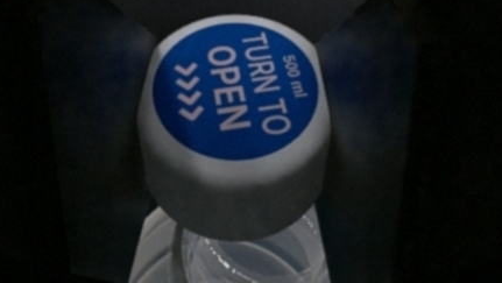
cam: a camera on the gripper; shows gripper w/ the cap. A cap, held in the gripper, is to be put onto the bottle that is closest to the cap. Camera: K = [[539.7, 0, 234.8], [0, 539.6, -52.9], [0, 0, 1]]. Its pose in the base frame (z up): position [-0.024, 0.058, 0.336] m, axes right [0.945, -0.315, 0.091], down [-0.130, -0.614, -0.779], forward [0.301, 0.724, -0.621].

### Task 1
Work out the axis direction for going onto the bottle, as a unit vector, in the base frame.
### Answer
[0.00, 0.00, -1.00]

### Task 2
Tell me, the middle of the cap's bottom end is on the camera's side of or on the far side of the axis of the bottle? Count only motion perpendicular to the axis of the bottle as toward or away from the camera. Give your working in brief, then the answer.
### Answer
Bottom at (235, 144), bottle at (271, 202)
Gap along the axis ≈ 4.5 mm
Pushed straight on, it lands at (233, 159)
Its miss has a component of 32.0 px away from the camera
Scale that way ≈ 5.66 px/mm
Offset = 32.0 / 5.66 = 5.7 mm
So: far side

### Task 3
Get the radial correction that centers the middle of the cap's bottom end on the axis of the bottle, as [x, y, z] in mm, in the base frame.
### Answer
[3.6, -8.8, 0.0]

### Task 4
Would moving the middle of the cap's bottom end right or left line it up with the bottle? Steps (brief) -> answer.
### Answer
Bottom at (235, 144), bottle at (271, 202)
Gap along the axis ≈ 4.5 mm
Pushed straight on, it lands at (233, 159)
Its miss has a component of 46.5 px left
Scale that way ≈ 6.03 px/mm
Offset = 46.5 / 6.03 = 7.7 mm
So: right

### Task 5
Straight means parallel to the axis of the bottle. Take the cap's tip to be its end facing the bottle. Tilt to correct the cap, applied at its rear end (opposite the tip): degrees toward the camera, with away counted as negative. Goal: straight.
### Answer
-2°

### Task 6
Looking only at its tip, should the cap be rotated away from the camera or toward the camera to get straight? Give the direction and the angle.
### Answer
Toward the camera, 2°

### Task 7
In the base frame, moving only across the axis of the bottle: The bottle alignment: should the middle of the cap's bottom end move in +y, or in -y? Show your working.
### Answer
Move right ≈ 7.7 mm, along [0.85, -0.52, 0.00]
Move away from the camera ≈ -5.7 mm, along [0.52, 0.85, 0.00]
y: 7.7 × -0.52 + -5.7 × 0.85 = -8.8 mm
So: -y

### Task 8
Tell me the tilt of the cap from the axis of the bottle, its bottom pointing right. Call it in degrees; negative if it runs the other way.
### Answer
5

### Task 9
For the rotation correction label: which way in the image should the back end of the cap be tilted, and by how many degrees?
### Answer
Right, 5°
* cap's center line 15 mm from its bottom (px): (235, 89)
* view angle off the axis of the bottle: 28 degrees
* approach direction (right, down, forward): [-0.09, 0.78, 0.62]
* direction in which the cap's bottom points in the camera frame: [0.00, 0.78, 0.63]
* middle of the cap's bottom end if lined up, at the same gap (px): (275, 188)
